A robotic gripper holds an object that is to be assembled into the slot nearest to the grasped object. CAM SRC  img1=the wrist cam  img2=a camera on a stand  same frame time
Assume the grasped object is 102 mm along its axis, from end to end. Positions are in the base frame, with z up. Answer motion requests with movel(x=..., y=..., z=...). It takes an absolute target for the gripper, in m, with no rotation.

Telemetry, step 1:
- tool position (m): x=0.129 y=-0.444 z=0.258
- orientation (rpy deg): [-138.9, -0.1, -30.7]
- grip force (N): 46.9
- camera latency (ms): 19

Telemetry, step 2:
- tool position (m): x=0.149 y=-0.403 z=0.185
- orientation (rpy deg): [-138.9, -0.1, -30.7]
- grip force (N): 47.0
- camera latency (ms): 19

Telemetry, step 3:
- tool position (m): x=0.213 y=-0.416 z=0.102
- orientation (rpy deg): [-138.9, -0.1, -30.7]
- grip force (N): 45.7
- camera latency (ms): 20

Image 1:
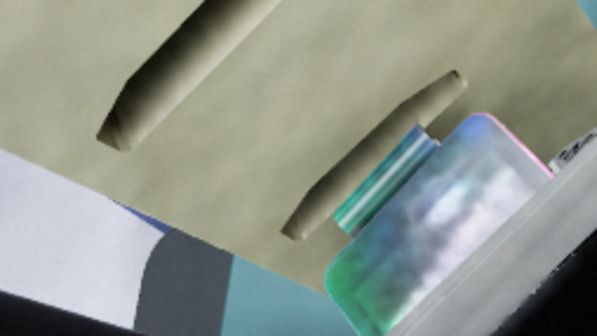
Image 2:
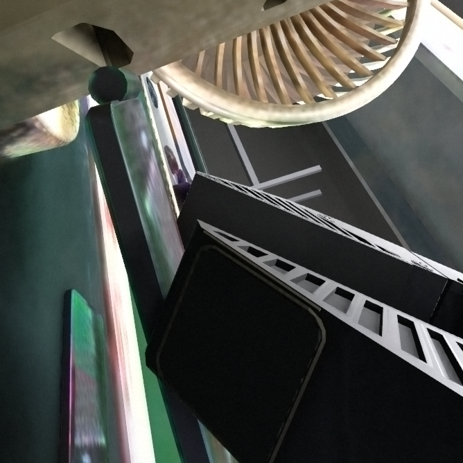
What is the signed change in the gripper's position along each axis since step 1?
x=0.084 y=0.028 z=-0.156
